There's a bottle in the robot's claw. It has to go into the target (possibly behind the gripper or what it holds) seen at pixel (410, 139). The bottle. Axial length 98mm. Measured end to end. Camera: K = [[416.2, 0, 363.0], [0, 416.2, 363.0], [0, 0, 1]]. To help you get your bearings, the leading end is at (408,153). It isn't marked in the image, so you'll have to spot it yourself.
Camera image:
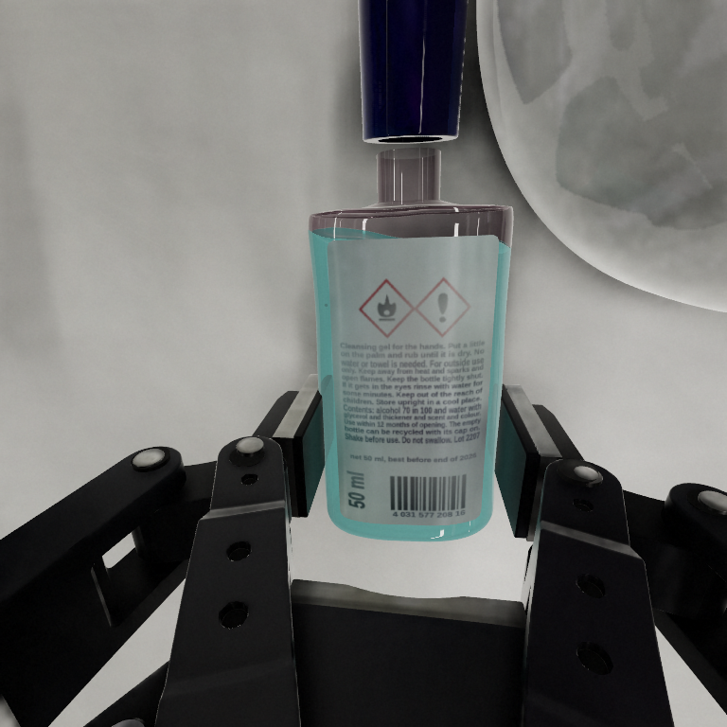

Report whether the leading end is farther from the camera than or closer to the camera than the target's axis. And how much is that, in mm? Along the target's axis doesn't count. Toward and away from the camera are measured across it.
Can't tell exactly from this view: probably between 8.0 mm closer and 2.0 mm farther. I'd look again from closer, or from another side.
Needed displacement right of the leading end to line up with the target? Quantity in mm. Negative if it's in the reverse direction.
0.3
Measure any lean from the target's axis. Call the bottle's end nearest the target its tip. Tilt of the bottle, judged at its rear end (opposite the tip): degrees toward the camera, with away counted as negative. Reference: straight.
5°
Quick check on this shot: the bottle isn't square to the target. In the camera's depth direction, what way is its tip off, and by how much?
Away from the camera, 5°
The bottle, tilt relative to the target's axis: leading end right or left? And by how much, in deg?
0°
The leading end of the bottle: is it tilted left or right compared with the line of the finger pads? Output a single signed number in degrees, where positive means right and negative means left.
-2
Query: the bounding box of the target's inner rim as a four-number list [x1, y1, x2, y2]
[377, 135, 442, 142]
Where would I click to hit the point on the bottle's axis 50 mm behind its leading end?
(408,357)
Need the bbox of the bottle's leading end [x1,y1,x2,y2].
[376, 147, 441, 159]
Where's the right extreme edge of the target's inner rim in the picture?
(443,137)
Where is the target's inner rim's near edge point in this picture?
(410,135)
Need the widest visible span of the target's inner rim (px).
65 px
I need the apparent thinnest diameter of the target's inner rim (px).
7 px
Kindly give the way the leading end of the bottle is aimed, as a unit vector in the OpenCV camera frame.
[-0.03, -0.95, -0.30]
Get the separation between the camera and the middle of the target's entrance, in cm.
11.2 cm
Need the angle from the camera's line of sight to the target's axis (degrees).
85°
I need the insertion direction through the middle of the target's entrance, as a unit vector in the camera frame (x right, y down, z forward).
[-0.04, -0.92, -0.39]
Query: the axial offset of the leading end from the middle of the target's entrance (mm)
3.2 mm
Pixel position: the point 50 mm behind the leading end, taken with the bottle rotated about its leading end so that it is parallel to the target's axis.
(407,352)
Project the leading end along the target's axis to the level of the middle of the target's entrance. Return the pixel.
(408,138)
